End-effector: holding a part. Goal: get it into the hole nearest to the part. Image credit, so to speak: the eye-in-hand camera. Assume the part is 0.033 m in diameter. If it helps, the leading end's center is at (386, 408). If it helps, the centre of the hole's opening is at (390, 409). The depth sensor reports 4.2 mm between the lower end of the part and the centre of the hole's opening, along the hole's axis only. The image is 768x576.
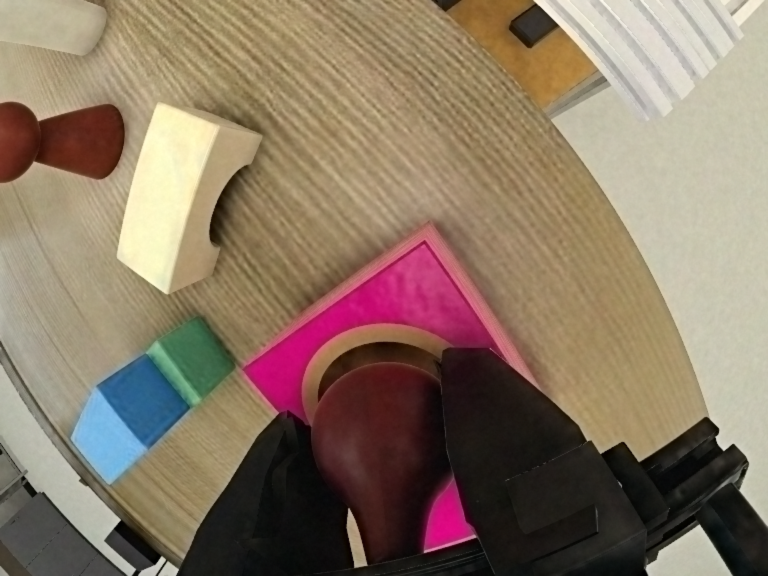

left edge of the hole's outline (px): (318, 391)
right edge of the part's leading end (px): (446, 413)
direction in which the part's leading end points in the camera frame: [-0.03, -0.41, 0.91]
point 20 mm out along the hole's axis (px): (377, 464)
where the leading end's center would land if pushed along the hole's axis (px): (389, 399)

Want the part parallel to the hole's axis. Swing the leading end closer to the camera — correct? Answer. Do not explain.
no

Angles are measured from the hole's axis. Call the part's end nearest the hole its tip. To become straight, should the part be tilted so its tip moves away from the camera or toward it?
It should be tilted so its tip moves away from the camera.

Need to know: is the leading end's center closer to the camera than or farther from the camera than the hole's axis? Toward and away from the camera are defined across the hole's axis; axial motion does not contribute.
closer

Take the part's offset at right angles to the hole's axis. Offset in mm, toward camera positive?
3.1 mm

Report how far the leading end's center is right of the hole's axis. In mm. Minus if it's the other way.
-1.0

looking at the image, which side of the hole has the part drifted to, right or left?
left

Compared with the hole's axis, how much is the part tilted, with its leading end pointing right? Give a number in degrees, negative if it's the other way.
-11

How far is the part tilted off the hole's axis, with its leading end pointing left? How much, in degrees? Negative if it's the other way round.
11
